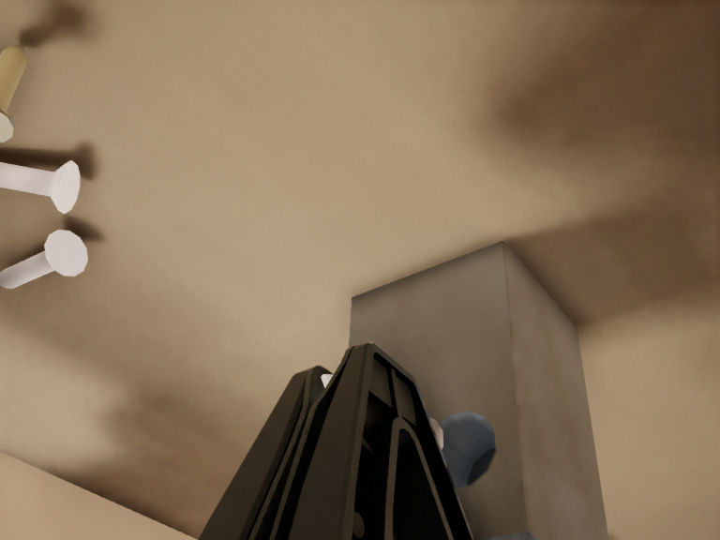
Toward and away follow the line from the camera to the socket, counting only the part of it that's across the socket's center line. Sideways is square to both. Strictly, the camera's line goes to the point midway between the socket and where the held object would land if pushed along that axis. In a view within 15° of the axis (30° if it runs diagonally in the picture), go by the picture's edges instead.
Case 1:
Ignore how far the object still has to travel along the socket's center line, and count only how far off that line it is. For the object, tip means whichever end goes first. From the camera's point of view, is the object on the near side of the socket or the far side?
The near side.

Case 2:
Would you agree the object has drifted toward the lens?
Yes

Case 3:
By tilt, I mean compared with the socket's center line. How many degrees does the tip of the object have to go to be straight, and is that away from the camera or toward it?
2.1°, toward the camera

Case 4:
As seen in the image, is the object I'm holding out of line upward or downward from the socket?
downward

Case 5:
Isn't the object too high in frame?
No

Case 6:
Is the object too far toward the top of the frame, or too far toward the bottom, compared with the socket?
Too far toward the bottom
